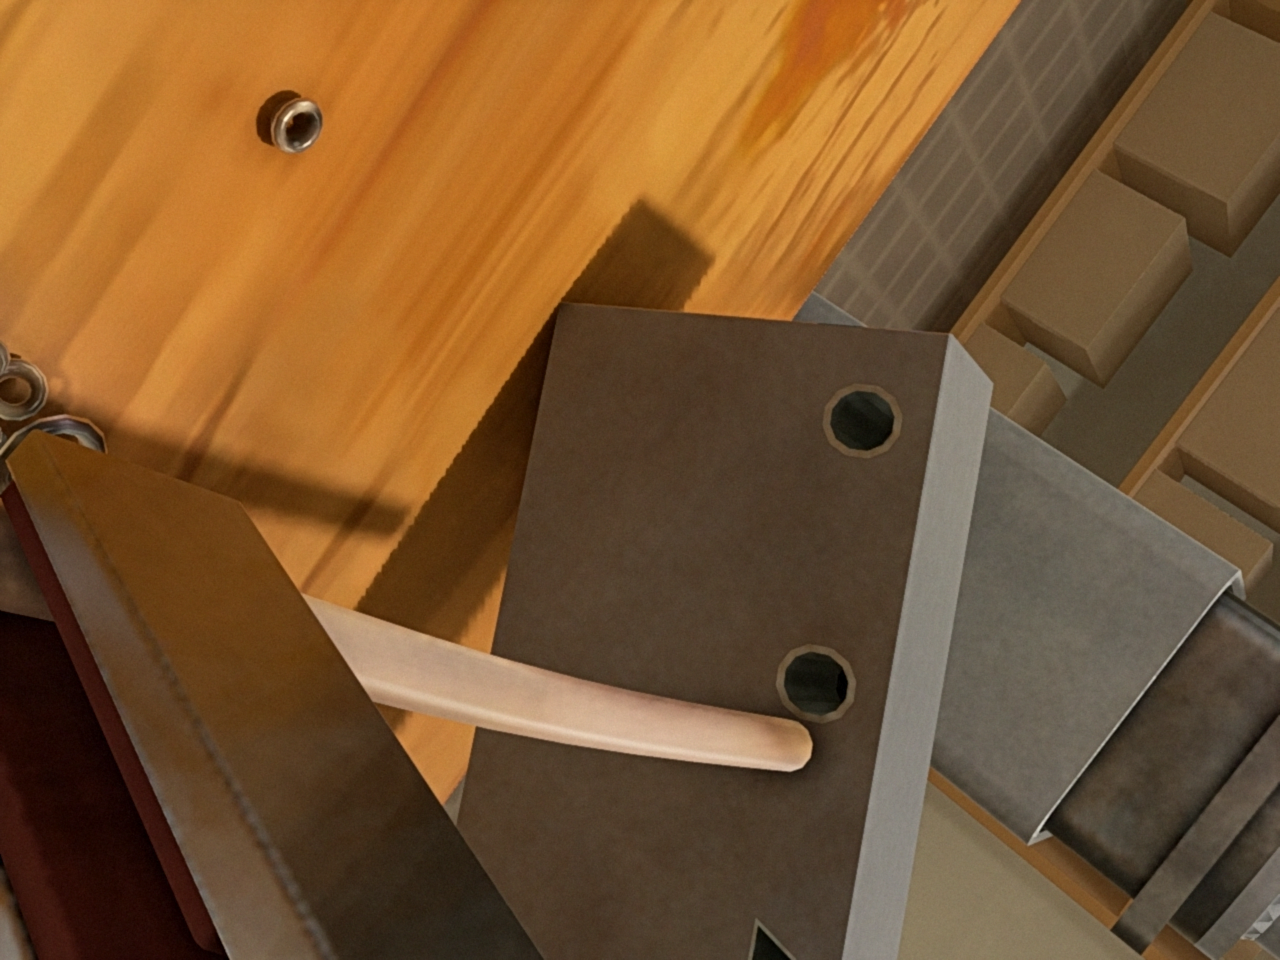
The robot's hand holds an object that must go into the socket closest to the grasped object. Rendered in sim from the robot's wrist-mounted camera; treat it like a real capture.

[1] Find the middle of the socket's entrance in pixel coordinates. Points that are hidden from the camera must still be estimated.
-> (815, 683)
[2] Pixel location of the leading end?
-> (789, 745)
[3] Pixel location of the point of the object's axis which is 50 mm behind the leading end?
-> (644, 726)
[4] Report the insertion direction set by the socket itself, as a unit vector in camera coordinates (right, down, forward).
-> [0.42, 0.16, 0.89]
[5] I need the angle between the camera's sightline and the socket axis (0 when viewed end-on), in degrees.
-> 18°
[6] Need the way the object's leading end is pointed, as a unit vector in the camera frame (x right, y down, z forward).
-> [0.50, 0.22, 0.84]
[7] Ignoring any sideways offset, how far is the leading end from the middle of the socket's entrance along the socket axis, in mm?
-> 3.9 mm
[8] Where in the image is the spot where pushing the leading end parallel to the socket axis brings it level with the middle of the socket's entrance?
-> (796, 745)
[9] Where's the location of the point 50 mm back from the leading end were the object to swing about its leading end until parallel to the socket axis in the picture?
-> (672, 749)
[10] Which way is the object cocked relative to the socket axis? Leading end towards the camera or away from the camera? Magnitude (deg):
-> Towards, 5°
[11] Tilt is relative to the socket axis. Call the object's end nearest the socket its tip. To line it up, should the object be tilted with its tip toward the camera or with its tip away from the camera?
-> Tilt it 5° with its tip away from the camera.
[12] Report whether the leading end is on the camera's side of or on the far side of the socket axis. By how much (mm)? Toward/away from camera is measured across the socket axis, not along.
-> Far side, 3.4 mm
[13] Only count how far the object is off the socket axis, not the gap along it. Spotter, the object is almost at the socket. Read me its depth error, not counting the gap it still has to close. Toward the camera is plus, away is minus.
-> -3.4 mm
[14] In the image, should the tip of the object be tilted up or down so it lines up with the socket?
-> up
